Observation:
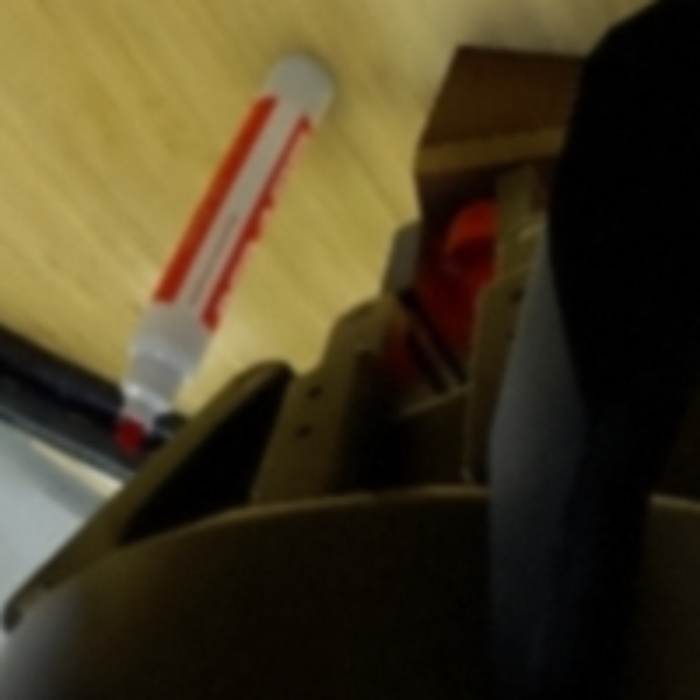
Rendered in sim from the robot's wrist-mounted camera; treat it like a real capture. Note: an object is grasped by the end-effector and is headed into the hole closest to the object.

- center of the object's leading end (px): [489, 236]
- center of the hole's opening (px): [490, 233]
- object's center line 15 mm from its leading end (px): [489, 265]
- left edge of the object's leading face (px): [451, 240]
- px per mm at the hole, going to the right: 4.9
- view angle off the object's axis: 22°
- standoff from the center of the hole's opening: 1.2 mm
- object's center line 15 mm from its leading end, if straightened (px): [493, 264]
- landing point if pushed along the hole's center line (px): [489, 233]
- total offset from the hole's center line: 0.4 mm
